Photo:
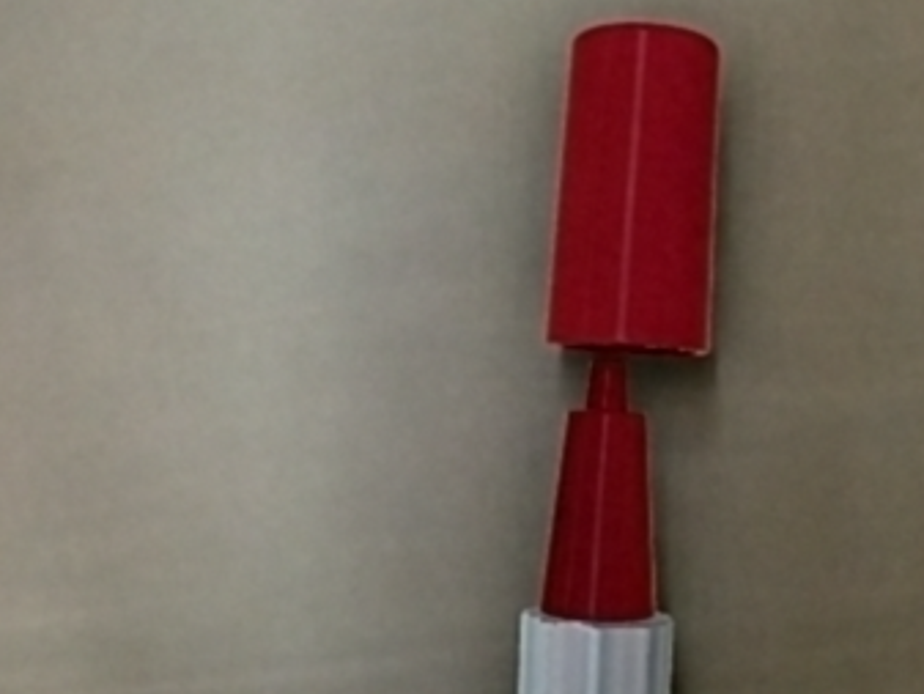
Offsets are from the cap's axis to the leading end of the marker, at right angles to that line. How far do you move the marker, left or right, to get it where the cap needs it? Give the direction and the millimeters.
1.7 mm right
